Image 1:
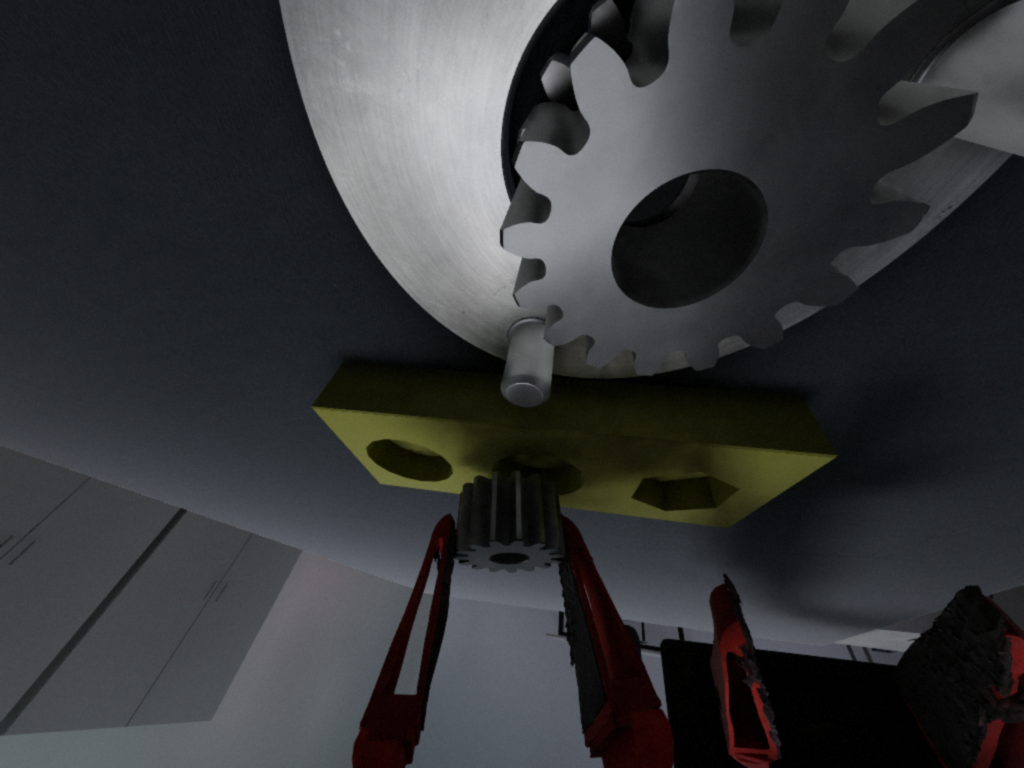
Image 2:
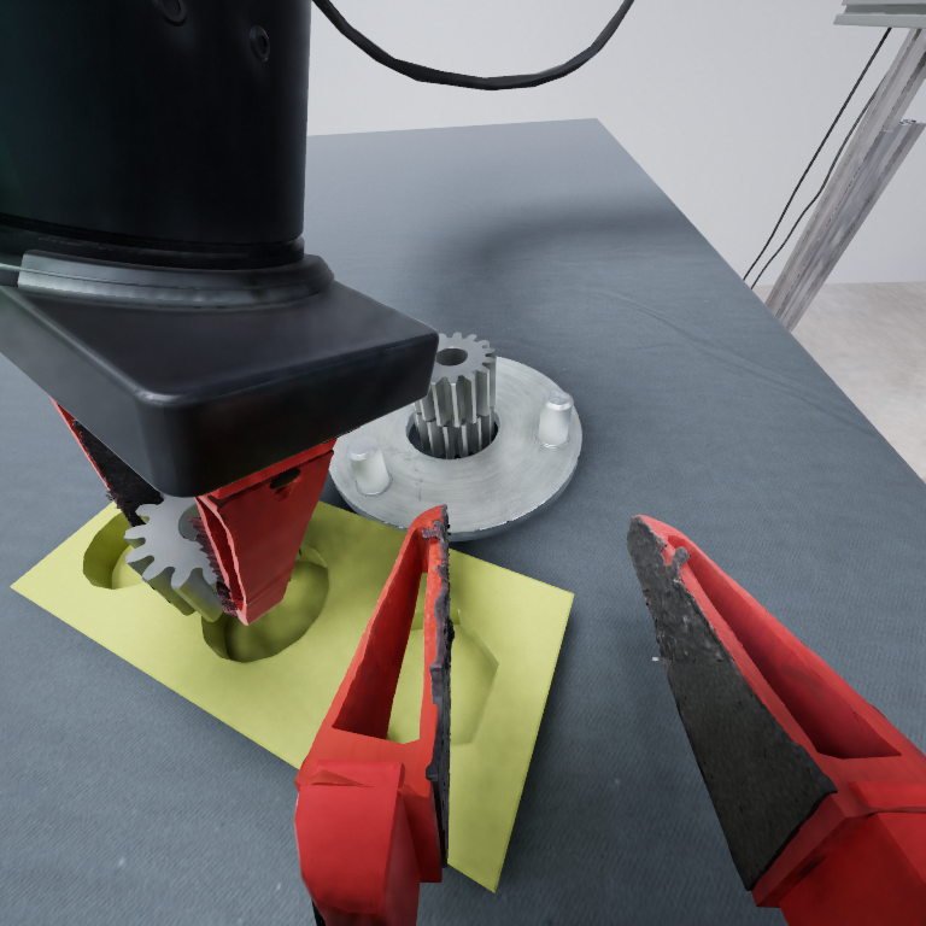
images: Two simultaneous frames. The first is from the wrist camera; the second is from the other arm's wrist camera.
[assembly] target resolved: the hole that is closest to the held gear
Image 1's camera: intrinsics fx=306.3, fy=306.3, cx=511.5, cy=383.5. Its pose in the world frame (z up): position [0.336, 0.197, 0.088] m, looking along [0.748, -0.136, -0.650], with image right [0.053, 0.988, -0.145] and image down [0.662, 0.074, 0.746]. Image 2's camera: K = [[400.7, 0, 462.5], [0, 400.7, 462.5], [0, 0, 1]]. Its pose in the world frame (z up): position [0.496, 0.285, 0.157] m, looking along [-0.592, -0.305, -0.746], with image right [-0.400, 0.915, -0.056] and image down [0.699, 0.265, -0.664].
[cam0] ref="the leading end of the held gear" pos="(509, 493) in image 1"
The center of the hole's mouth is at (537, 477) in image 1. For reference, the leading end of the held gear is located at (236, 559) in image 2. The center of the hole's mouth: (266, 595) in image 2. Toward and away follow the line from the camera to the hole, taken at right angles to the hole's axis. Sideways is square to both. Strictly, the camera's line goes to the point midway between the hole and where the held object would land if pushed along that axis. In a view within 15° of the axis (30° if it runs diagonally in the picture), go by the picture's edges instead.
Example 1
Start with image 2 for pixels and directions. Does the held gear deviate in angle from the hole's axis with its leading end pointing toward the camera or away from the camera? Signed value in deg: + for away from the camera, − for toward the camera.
8
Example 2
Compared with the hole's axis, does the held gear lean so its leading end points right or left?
Left
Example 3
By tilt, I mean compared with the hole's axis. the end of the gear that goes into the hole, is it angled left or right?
left
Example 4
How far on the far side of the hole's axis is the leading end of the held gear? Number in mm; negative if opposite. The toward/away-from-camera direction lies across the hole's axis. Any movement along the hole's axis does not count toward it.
12
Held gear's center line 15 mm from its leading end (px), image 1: (509, 529)
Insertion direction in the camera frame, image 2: [0.06, 0.66, 0.75]
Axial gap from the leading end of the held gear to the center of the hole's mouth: 11 mm
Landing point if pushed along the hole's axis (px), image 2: (251, 573)
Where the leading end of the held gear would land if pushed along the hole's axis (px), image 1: (513, 470)
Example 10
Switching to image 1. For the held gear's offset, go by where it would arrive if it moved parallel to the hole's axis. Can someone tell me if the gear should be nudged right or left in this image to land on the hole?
It should be nudged right.
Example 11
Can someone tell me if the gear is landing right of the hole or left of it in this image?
It's landing left of it.
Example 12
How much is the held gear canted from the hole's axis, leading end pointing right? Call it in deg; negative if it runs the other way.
-9
